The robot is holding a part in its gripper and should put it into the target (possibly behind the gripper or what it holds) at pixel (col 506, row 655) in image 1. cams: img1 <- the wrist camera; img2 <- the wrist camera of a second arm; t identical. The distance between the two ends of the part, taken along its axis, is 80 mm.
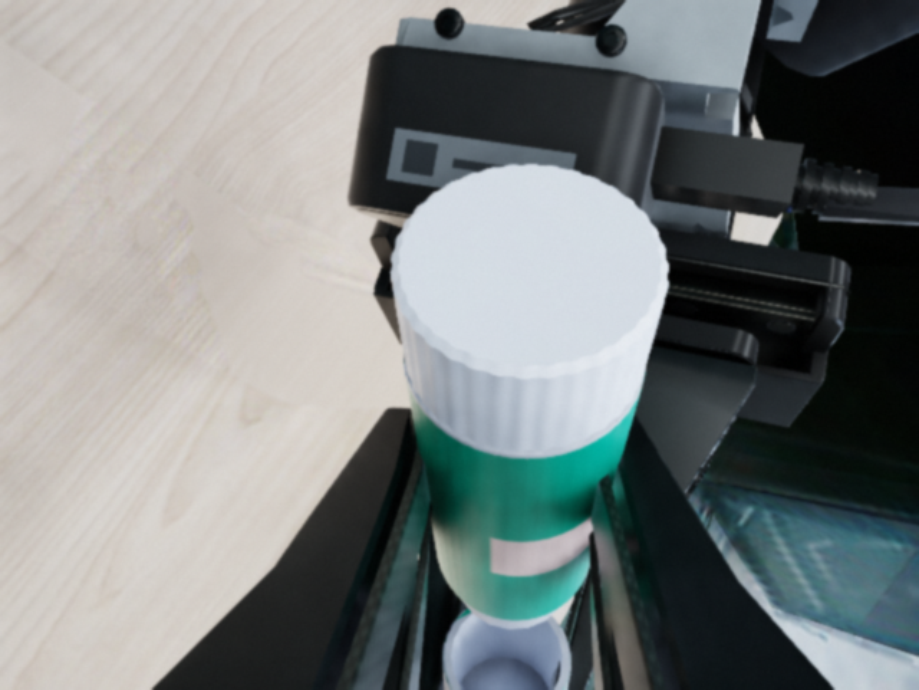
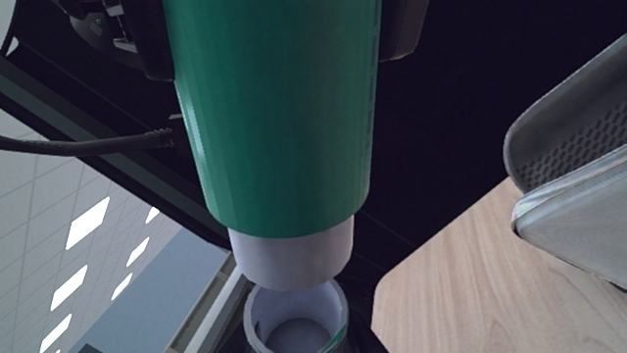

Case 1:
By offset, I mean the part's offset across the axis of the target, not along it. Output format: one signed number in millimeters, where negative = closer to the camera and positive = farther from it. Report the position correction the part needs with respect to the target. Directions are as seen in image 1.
-2.8
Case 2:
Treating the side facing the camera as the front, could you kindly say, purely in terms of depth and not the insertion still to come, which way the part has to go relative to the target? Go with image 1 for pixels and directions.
Toward the front
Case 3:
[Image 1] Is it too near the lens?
No
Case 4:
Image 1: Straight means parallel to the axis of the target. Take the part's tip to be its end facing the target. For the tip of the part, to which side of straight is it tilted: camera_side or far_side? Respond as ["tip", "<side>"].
["tip", "far_side"]
